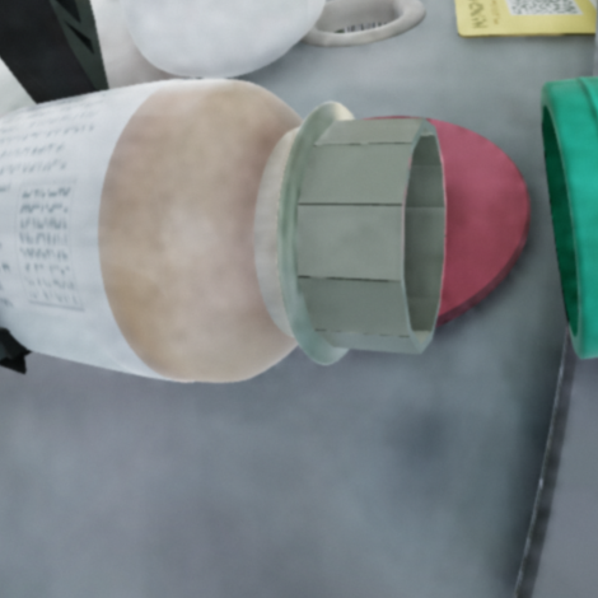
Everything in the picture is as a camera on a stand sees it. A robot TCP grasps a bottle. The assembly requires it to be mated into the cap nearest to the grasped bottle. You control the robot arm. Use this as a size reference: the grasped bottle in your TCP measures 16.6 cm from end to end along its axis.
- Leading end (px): (428, 235)
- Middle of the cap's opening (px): (560, 221)
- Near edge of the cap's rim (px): (571, 219)
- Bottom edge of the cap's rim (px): (573, 335)
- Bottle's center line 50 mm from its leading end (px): (159, 230)
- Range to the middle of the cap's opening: 7.9 cm
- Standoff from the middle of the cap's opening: 20 mm
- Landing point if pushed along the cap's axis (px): (560, 218)
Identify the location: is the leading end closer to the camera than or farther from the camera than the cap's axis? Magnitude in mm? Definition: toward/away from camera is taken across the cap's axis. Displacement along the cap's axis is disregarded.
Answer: Hard to tell from this view: somewhere between 7 mm closer and 3 mm farther. A closer look or another angle would help.
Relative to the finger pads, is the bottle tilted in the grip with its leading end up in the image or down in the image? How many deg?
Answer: Up, 1°
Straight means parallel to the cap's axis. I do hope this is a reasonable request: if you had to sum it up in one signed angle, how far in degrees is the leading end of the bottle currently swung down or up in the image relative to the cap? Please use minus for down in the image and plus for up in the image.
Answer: -9°
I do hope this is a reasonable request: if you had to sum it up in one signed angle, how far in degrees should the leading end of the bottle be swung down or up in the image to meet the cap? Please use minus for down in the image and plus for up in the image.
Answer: +9°
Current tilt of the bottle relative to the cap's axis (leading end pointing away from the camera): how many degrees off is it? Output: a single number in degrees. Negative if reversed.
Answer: -1
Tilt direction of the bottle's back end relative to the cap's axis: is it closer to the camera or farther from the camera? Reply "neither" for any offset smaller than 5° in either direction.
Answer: neither
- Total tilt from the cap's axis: 9°
